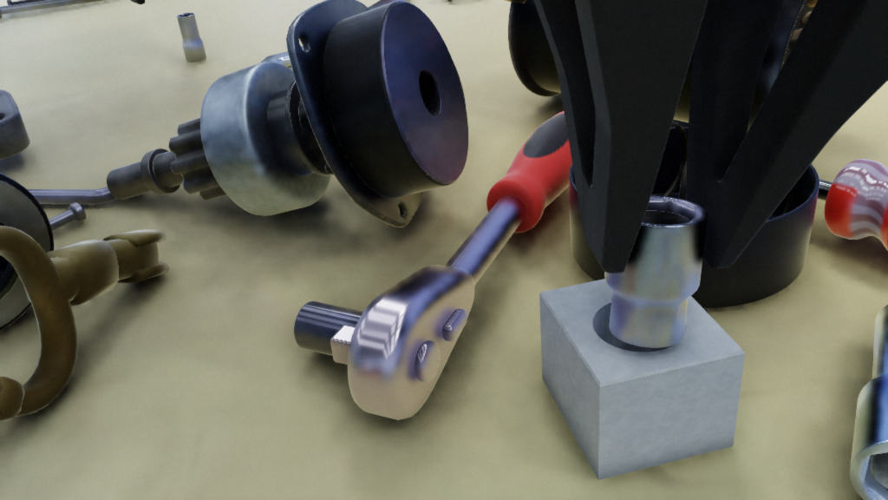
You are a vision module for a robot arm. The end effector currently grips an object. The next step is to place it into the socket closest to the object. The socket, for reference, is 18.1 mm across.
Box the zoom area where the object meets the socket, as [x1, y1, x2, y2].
[510, 140, 810, 440]
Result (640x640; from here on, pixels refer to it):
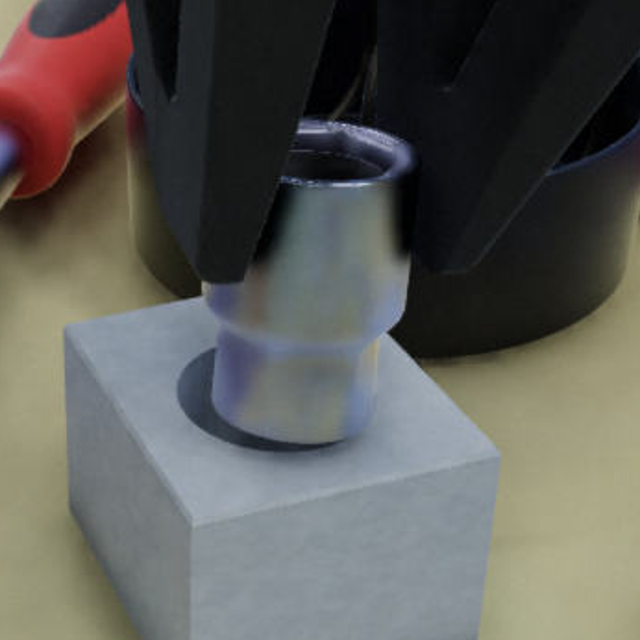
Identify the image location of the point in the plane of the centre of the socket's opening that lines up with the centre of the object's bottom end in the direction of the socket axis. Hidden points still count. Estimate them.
[291, 418]
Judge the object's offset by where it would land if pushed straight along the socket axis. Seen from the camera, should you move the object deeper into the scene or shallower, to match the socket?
Deeper
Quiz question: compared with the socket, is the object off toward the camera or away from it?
Toward it
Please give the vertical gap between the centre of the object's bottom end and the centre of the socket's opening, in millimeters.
1.4
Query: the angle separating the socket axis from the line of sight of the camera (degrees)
54
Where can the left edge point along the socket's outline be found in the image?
[176, 385]
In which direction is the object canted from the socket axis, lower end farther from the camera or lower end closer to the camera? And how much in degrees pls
9 degrees closer
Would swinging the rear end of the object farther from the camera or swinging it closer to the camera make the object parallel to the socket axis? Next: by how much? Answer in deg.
9 degrees closer
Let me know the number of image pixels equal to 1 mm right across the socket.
11.0
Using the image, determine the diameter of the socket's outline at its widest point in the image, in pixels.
199
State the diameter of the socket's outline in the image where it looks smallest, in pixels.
113
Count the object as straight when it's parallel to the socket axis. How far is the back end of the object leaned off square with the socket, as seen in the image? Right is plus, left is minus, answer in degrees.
2°
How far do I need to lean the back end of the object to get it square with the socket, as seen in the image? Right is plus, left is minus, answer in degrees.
-2°
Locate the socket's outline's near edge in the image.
[271, 451]
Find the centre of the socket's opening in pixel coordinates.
[274, 392]
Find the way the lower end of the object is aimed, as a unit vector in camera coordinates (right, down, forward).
[0.01, 0.93, 0.37]
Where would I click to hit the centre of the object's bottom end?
[291, 406]
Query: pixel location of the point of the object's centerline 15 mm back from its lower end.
[305, 254]
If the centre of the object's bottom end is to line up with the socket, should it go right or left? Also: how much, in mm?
1.5 mm left
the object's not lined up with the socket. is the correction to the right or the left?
to the left
